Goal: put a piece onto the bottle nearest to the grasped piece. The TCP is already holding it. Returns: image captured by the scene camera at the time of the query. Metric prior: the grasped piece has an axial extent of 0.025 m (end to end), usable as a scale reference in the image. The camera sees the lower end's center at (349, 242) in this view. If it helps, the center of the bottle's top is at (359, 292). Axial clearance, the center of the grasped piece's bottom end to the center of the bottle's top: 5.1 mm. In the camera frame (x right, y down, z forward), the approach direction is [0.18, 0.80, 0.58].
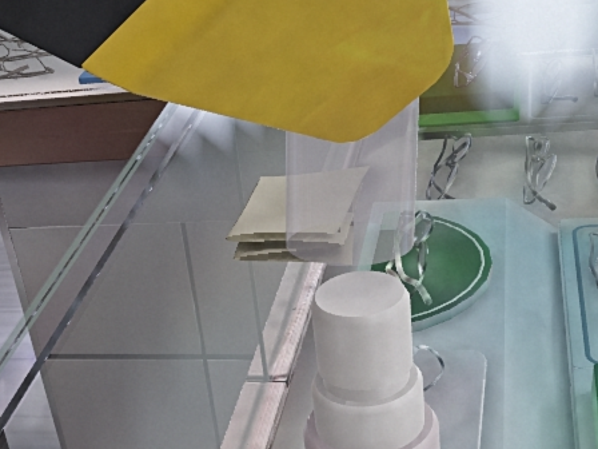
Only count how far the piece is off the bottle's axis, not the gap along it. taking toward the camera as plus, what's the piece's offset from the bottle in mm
-4 mm
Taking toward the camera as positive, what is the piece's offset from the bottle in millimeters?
-4 mm
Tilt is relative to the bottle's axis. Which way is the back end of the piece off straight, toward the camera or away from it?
Away from the camera, by 7°.
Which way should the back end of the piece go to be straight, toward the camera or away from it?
Toward the camera, by 7°.
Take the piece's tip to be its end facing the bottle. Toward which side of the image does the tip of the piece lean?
Left
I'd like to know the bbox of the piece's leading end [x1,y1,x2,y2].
[286, 222, 413, 265]
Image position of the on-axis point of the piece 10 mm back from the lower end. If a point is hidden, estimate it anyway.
(350, 167)
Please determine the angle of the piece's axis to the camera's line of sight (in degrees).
70°
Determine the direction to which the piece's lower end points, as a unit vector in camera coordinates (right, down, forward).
[0.08, 0.87, 0.49]
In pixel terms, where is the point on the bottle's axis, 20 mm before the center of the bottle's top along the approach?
(348, 146)
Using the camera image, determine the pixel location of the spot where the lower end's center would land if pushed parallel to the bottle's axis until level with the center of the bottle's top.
(352, 277)
